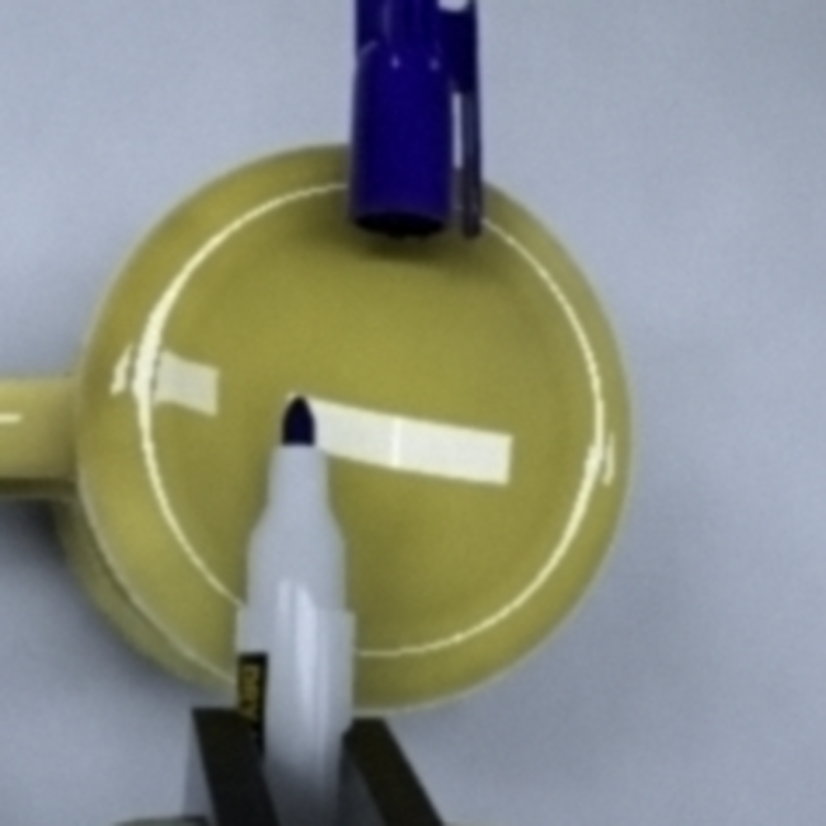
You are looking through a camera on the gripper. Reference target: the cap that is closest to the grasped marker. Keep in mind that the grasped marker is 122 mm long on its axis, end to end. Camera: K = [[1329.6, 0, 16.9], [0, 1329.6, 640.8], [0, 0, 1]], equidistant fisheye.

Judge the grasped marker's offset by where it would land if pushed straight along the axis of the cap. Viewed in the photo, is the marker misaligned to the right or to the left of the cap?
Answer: Left
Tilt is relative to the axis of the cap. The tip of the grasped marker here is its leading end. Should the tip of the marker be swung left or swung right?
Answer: It should be swung right.
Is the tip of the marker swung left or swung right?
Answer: It's swung left.
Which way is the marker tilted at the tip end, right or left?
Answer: Left
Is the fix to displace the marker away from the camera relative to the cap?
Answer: Yes
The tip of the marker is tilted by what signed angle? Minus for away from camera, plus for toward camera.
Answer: -6°
